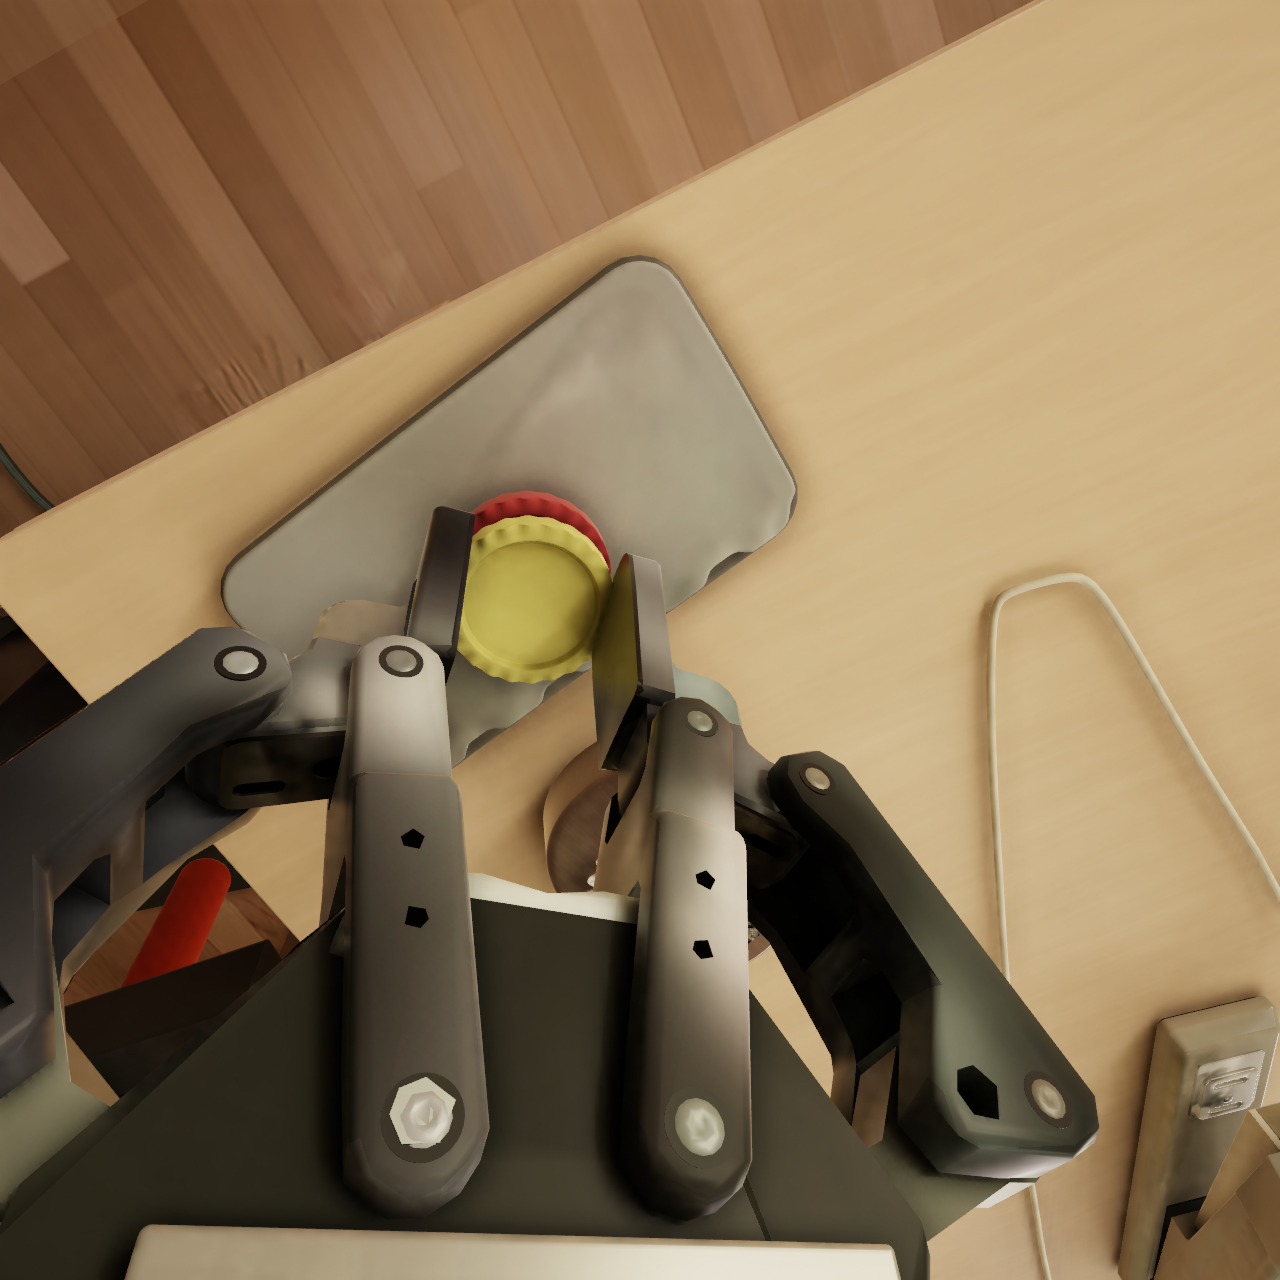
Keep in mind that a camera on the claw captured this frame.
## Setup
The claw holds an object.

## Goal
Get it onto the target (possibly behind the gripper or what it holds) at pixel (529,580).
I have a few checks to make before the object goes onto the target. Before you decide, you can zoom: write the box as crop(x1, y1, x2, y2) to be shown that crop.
crop(330, 430, 620, 720)
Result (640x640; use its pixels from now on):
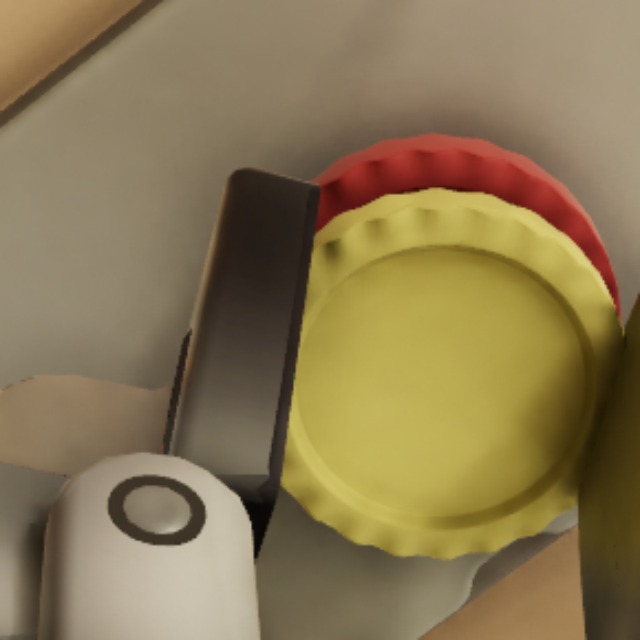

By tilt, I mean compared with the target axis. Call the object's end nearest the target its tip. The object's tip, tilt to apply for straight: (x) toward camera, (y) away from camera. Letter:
y

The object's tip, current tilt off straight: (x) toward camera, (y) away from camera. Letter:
x

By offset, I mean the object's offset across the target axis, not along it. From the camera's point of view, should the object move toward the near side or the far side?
Toward the near side.

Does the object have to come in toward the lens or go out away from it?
in

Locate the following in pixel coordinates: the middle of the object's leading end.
(439, 365)

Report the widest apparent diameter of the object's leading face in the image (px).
373

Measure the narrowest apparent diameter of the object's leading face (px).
342

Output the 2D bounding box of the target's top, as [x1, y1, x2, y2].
[251, 152, 623, 500]

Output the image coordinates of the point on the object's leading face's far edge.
(456, 529)

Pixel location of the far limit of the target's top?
(456, 500)

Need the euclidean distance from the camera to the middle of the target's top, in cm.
16.7 cm

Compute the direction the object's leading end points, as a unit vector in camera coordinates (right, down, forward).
[-0.17, -0.42, 0.89]

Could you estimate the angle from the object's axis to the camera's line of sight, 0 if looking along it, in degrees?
22

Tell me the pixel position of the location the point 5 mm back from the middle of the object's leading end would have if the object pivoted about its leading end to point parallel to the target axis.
(441, 386)

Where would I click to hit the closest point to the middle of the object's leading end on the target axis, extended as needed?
(440, 338)

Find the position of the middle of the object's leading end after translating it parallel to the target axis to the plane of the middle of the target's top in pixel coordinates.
(438, 358)

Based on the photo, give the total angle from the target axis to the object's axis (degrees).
2
